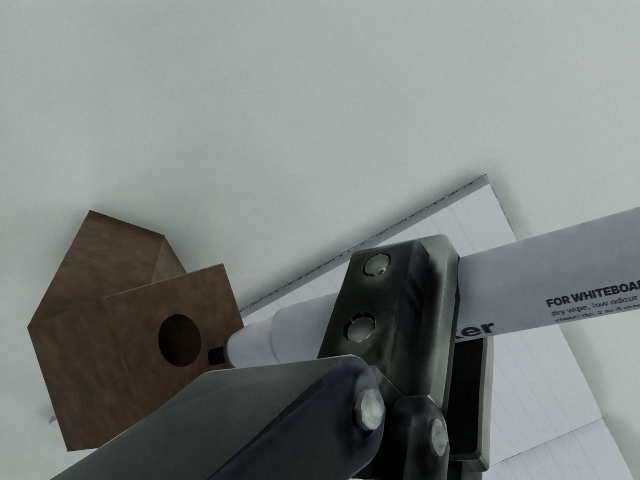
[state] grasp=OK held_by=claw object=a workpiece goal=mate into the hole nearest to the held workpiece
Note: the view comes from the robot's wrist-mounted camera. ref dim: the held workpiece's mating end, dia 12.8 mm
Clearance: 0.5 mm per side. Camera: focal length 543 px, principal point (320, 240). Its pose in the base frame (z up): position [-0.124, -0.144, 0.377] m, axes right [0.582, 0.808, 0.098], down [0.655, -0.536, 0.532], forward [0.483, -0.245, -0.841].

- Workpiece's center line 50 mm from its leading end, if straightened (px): (361, 322)
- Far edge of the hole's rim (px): (200, 335)

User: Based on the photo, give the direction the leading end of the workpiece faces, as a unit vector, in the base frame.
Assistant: [-0.08, -0.94, -0.34]
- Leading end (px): (209, 358)
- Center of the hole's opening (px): (180, 340)

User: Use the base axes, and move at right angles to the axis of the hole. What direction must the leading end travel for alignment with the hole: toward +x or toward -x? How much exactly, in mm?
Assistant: -x, 9.9 mm

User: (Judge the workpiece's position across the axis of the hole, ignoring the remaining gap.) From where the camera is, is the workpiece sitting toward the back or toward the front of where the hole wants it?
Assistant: back

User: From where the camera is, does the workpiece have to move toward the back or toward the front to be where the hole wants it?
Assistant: front
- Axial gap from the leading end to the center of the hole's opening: 0.9 mm

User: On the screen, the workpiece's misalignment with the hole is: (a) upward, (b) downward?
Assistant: (b) downward

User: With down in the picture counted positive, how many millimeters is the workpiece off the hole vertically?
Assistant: 6.5 mm
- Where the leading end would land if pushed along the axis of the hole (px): (207, 358)
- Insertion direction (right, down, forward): [-0.78, 0.28, 0.56]

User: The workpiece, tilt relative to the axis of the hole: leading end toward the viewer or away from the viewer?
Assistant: Toward
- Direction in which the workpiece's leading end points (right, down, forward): [-0.84, 0.28, 0.48]
